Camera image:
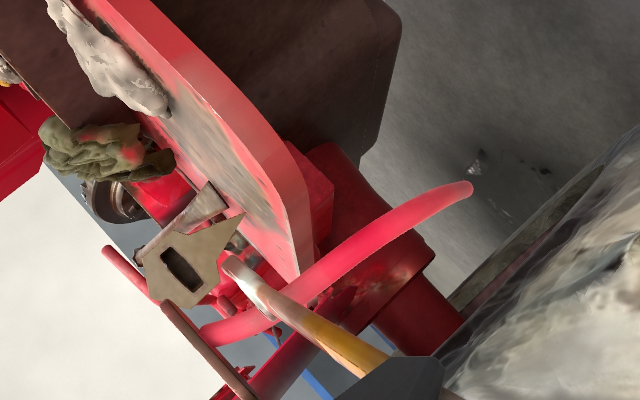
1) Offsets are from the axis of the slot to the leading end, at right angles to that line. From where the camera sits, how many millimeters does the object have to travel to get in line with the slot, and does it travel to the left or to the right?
26 mm, to the left
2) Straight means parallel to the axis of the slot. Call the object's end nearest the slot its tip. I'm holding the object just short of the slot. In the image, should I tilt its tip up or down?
Down
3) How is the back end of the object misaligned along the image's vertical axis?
Tilted down
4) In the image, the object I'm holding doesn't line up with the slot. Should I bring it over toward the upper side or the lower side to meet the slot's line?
lower
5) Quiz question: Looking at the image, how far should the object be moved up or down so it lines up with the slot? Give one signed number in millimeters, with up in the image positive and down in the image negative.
-4 mm
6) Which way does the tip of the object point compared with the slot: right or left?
Left
